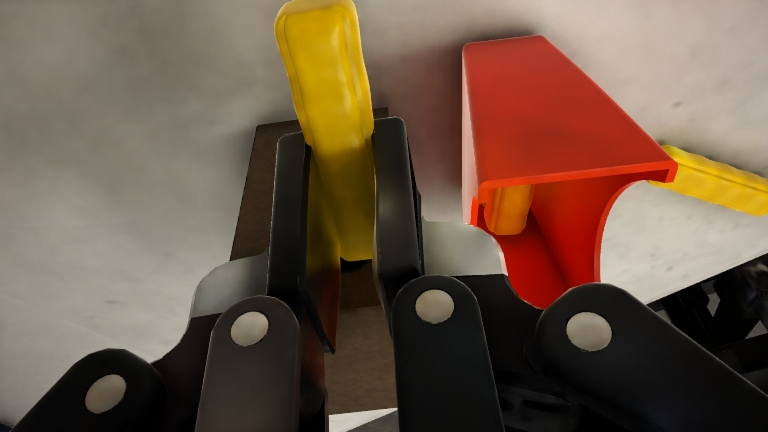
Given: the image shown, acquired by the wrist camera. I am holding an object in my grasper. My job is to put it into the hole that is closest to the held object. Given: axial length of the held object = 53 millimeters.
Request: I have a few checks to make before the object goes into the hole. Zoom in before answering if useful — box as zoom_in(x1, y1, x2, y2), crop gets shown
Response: zoom_in(160, 62, 530, 432)
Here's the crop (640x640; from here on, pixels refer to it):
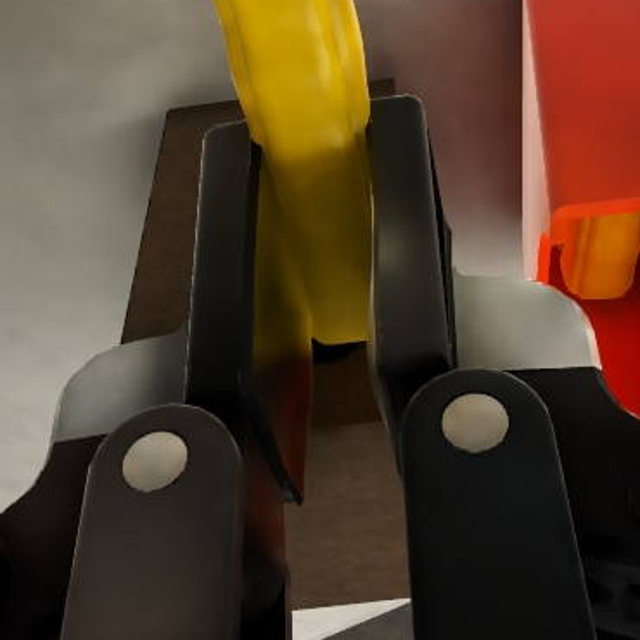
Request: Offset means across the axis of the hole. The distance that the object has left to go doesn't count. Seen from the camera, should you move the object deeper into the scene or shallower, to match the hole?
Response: Deeper
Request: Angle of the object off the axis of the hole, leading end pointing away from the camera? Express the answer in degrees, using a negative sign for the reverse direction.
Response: -5
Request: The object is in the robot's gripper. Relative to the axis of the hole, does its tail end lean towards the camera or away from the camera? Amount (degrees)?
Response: 5° away
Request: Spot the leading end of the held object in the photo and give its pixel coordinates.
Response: (355, 318)
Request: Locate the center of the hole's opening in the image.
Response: (314, 326)
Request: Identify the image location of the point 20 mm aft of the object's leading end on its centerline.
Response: (326, 190)
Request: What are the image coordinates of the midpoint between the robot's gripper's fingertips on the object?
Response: (327, 176)
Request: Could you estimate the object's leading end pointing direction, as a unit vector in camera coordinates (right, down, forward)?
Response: [0.14, 0.76, 0.63]
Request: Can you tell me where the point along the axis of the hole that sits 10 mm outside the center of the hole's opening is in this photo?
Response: (299, 273)
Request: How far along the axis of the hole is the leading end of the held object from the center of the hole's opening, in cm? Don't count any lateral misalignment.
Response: 0.50 cm
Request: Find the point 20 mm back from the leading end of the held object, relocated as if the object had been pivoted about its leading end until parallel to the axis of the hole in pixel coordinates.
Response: (327, 199)
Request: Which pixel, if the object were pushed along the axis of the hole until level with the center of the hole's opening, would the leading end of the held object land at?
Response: (361, 344)
